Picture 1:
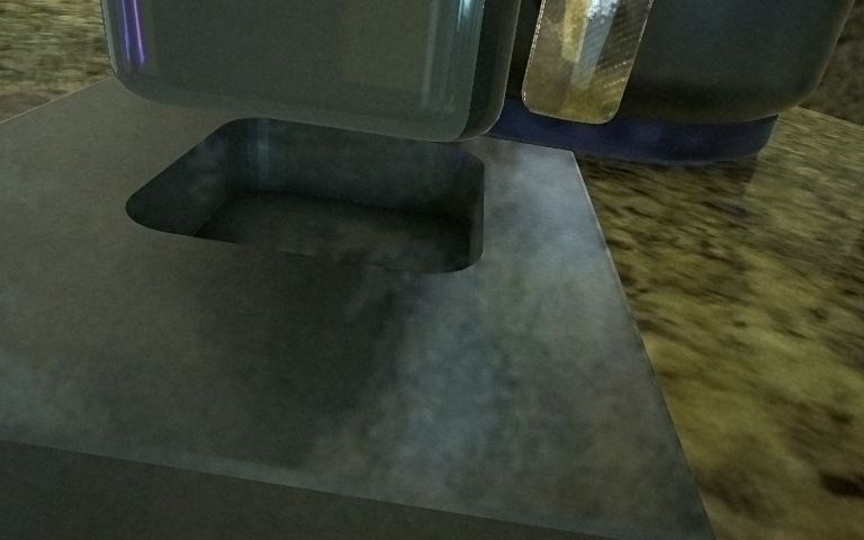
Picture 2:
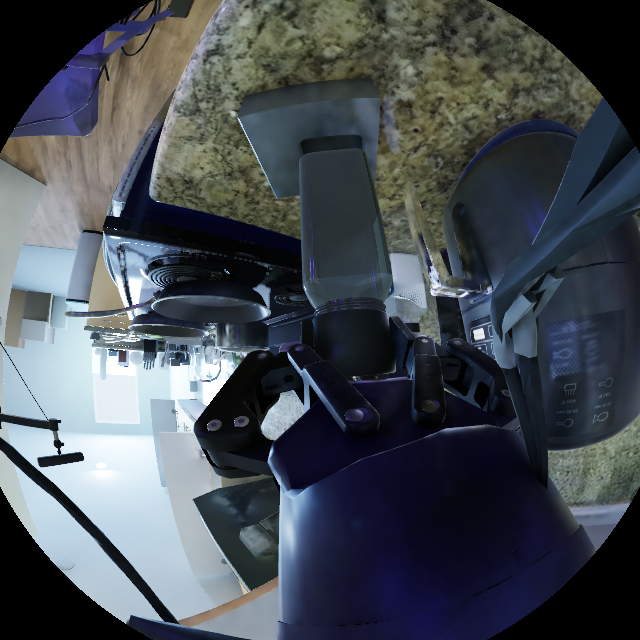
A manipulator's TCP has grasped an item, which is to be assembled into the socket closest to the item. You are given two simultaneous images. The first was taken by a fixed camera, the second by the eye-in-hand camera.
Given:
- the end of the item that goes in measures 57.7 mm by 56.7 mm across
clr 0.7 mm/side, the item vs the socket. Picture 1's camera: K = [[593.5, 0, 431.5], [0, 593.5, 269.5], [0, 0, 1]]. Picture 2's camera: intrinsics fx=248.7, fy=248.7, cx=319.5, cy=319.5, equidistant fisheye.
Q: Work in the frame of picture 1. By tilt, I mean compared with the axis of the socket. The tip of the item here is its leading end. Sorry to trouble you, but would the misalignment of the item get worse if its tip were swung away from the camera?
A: No
